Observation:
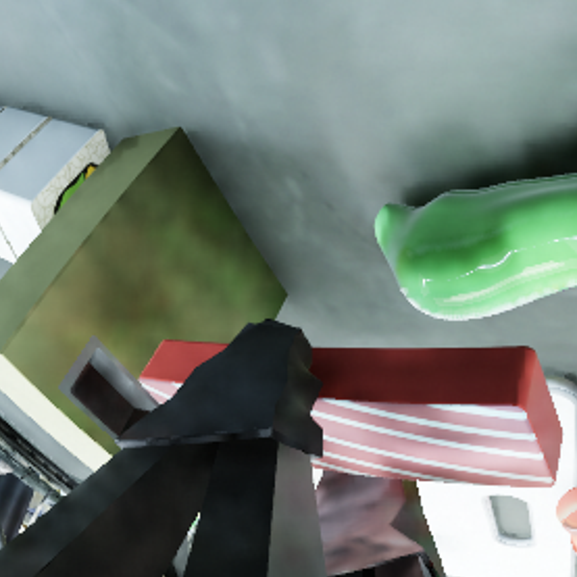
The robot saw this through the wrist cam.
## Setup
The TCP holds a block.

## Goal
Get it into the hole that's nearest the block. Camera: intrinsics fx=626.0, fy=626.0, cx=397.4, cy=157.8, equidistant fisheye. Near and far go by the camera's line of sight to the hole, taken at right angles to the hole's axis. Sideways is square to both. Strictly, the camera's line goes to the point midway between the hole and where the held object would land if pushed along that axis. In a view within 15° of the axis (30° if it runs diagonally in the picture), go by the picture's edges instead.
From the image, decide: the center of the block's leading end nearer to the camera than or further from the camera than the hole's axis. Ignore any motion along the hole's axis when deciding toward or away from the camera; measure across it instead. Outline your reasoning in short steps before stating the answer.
Leading end at [183, 396], hole at [119, 404]
Gap along the axis ≈ 27.5 mm
Pushed straight in, it lands at [105, 381]
Its miss has a component of 17.5 px nearer to the camera
Scale that way ≈ 3.14 px/mm
Offset = 17.5 / 3.14 = 5.6 mm
Answer: Nearer
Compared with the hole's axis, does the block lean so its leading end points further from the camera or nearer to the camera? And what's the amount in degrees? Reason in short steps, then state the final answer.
Leading end at [183, 396]
50 mm back along its center line: [392, 418]
If it were straight, that would be at [394, 422]
The difference has a component of 2.8 px nearer to the camera
At about 2.61 px/mm, that's 2.8 / 2.61 = 1.1 mm
Its rear end leans asin(1.1 / 50) = 1° that way, so its leading end points further from the camera
Answer: 1° further
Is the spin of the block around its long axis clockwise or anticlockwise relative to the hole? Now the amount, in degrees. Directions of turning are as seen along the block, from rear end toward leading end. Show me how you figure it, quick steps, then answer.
Across its leading end, its midline runs from [171, 416] to [195, 376]
Matched to the hole, that would run from [172, 417] to [194, 376]
So it's rolled about 2° clockwise
Answer: 2° clockwise
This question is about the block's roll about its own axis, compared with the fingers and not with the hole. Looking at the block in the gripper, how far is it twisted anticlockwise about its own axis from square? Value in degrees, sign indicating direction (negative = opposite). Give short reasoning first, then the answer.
Across its leading end, its midline runs from [171, 416] to [195, 376]
Square in the fingers, that would run from [171, 417] to [194, 376]
So it's rolled about 1° clockwise
Answer: -1
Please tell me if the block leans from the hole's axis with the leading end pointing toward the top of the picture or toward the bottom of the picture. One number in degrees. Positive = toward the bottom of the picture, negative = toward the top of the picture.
+1
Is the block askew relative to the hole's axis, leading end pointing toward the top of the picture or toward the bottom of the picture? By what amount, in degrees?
1° down
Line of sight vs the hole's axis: 40°
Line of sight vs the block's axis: 44°
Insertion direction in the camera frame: [-0.90, 0.12, 0.42]
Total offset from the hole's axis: 7.3 mm
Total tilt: 1°
